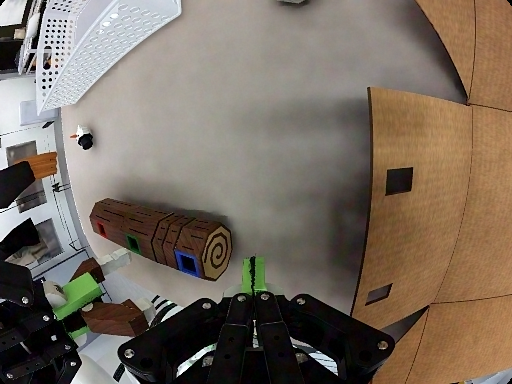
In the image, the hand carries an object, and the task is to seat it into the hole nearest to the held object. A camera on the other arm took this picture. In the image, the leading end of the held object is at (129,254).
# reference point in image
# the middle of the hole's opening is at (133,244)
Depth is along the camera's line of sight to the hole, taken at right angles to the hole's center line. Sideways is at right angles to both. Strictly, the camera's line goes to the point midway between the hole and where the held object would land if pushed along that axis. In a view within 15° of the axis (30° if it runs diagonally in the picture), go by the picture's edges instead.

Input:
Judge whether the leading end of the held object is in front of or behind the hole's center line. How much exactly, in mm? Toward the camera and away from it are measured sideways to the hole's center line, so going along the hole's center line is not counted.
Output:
Unclear from this view: probably between 11 mm in front and 0 mm. A closer look or another angle would help.
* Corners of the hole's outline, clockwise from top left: (127,236), (135,239), (139,252), (131,248)
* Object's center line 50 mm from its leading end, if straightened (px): (87,280)
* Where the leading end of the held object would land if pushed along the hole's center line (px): (137,249)
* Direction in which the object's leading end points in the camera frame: [0.52, -0.24, 0.82]
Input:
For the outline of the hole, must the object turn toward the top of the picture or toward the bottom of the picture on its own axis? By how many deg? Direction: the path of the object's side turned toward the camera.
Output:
Can't tell exactly from this view: somewhere between 14° up and 23° down. I'd look again from closer, or from another side.
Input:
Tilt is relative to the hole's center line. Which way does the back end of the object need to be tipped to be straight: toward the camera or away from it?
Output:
The back end needs to be tipped toward the camera.
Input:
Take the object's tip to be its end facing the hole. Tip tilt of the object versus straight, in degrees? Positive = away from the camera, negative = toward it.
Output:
-6°
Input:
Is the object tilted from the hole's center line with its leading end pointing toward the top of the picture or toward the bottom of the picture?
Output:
Down
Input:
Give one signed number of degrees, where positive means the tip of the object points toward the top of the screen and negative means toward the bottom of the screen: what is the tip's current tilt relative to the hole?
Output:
-6
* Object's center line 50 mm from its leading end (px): (84,275)
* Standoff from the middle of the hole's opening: 10 mm
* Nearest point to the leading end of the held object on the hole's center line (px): (125,249)
